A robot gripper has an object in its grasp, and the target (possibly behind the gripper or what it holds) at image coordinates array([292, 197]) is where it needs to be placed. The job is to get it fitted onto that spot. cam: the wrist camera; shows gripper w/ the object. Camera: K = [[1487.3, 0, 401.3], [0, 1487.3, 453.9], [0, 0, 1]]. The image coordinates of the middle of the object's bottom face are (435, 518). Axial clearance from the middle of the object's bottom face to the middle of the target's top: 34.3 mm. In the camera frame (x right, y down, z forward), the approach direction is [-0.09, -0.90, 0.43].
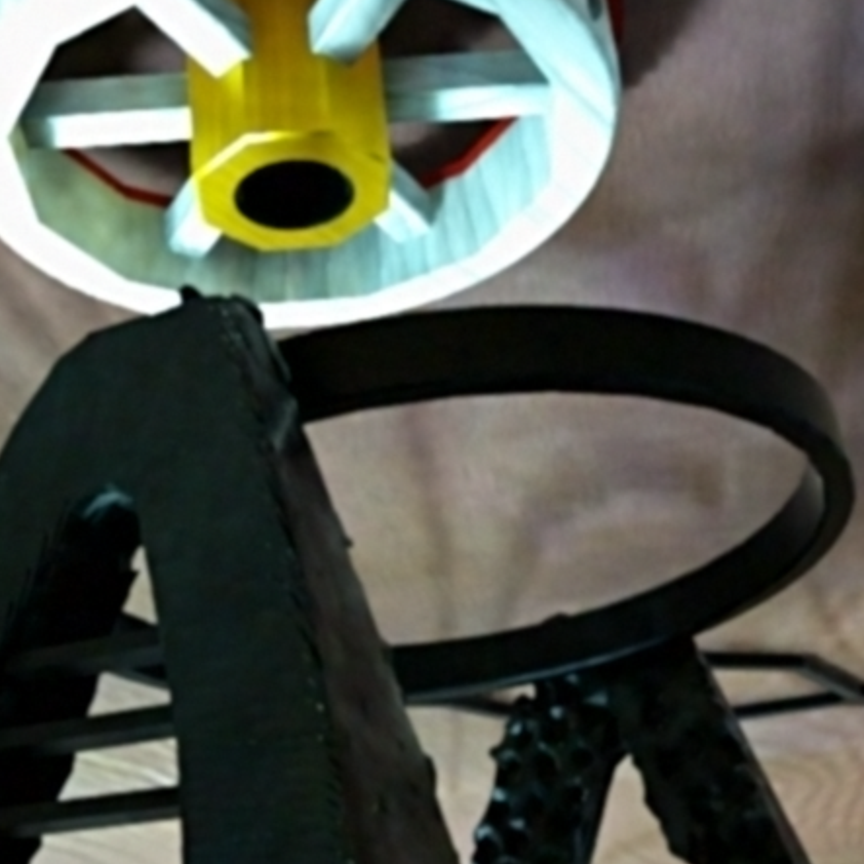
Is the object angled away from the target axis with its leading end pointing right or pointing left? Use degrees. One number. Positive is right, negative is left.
-1
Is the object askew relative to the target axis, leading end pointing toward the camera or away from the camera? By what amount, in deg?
away, 1°
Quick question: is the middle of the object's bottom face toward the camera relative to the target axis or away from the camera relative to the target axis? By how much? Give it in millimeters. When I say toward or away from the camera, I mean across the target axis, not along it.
away, 3 mm
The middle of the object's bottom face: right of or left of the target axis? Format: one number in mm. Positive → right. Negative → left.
10
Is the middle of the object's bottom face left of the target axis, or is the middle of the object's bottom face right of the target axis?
right
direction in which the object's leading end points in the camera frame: [-0.11, -0.89, 0.44]
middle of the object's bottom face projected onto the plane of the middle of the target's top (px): (399, 202)
